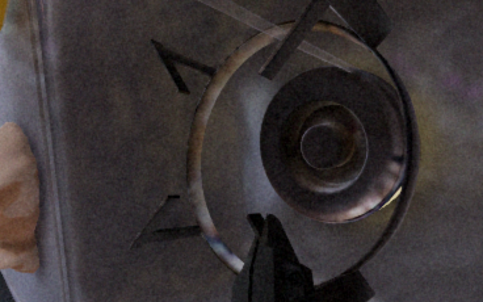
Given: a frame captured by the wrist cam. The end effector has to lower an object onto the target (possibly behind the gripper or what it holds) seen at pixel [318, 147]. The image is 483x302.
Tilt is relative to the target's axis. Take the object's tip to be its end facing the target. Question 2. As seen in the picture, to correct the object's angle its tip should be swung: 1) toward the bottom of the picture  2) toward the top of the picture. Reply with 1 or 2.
2

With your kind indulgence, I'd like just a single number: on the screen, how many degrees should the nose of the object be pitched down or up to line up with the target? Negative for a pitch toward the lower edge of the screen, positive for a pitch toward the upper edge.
+12.1°

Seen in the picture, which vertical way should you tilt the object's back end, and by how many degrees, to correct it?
Down, 12.1°
